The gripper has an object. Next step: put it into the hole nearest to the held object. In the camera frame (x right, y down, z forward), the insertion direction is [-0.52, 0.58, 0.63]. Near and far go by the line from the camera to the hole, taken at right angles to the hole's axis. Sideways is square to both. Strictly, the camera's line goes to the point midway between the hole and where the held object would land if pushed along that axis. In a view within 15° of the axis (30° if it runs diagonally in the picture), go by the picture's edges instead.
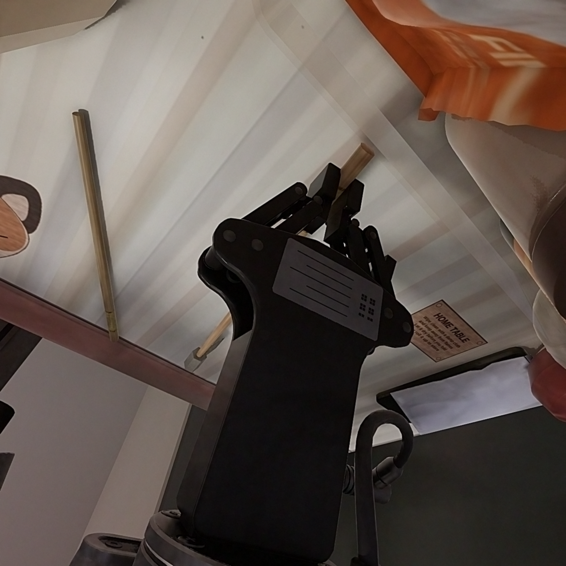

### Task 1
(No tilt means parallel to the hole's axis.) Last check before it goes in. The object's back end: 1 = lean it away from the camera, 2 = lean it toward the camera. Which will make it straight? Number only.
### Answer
1
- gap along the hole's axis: 1 mm
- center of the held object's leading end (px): [199, 354]
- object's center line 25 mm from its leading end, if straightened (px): [209, 342]
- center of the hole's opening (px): [199, 354]
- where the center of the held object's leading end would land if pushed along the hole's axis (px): [198, 355]
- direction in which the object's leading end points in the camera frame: [-0.49, 0.54, 0.68]
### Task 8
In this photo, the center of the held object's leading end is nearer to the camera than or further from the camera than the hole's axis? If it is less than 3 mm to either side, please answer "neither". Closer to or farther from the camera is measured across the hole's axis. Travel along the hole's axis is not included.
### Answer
neither
